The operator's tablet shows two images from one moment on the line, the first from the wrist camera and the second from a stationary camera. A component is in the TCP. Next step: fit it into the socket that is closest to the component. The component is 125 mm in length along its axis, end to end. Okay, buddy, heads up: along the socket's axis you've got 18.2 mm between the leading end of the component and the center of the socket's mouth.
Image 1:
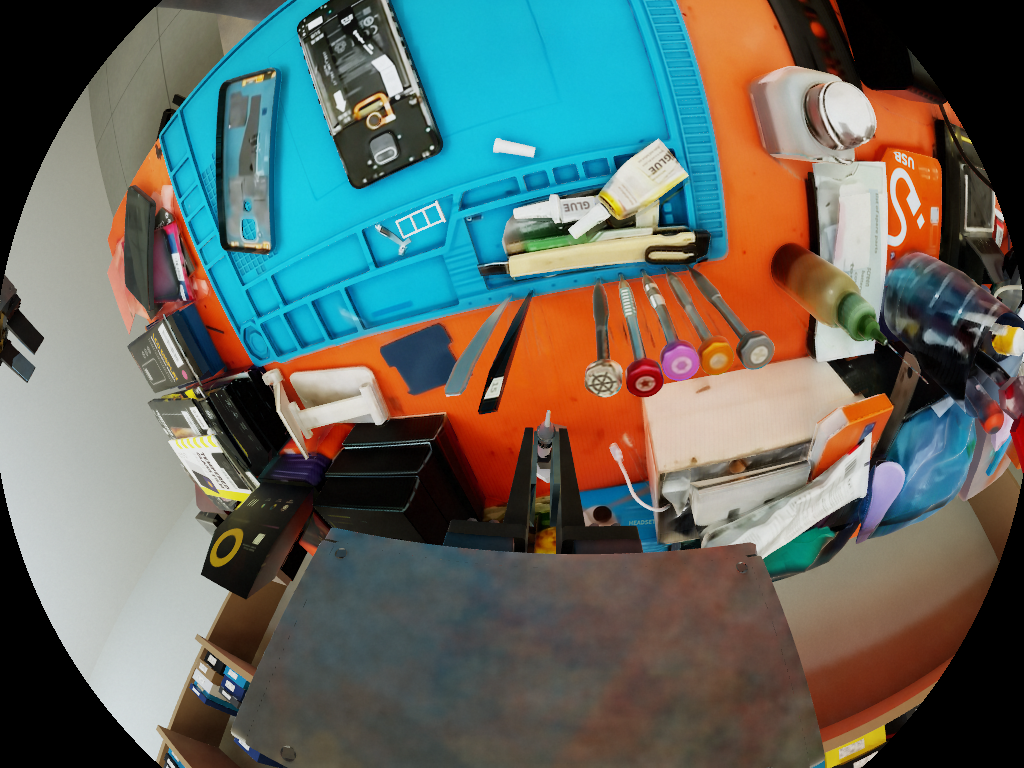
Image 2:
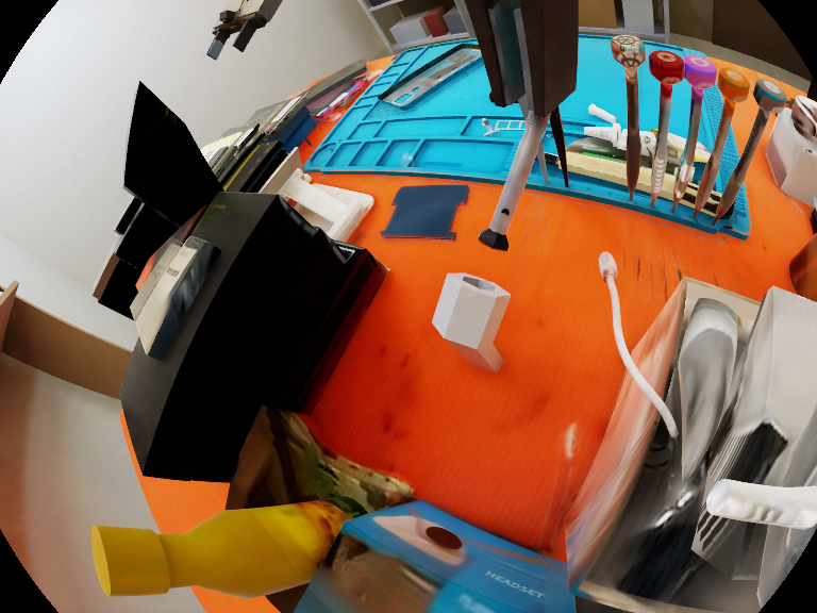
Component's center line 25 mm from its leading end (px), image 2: (512, 192)
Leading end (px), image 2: (491, 245)
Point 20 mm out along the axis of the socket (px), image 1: (543, 452)
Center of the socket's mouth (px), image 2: (479, 283)
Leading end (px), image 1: (543, 453)
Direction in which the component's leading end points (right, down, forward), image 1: [0.07, 0.31, 0.95]
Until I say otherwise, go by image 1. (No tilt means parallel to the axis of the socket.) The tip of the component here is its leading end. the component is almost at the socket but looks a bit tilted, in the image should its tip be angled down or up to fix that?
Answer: its tip should be angled down.
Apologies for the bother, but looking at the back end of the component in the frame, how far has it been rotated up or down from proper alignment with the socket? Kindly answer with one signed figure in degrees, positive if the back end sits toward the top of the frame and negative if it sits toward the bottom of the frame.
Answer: -5.8°
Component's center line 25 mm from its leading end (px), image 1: (544, 448)
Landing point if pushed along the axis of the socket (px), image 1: (545, 458)
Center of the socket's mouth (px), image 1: (546, 458)
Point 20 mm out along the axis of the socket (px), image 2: (493, 241)
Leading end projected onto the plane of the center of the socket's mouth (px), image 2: (479, 283)
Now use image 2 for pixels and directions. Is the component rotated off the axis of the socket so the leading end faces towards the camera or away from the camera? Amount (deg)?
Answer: 7.6 degrees away
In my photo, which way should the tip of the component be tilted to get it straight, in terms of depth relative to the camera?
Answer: Toward the camera
